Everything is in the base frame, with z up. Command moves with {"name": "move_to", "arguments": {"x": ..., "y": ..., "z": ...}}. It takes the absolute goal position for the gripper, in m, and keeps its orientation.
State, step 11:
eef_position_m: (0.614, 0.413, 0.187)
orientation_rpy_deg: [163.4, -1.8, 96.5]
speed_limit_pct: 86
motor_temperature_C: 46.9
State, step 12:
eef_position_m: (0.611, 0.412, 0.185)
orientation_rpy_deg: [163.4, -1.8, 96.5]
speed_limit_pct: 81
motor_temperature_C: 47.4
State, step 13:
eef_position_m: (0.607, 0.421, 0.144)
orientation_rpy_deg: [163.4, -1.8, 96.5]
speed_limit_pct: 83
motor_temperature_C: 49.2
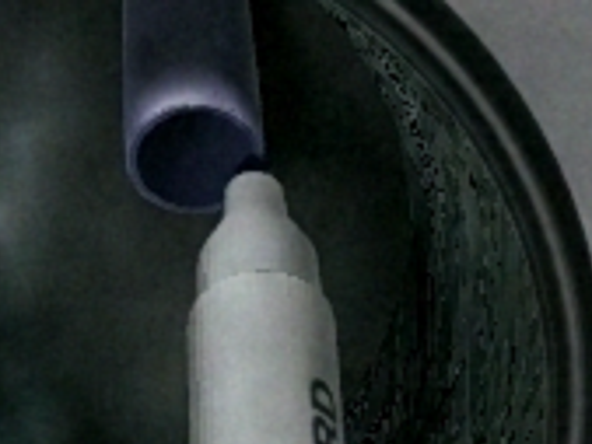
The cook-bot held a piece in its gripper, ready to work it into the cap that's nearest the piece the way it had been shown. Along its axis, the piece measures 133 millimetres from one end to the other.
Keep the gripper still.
{"name": "move_to", "arguments": {"x": 0.607, "y": 0.421, "z": 0.144}}

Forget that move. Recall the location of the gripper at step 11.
(0.614, 0.413, 0.187)
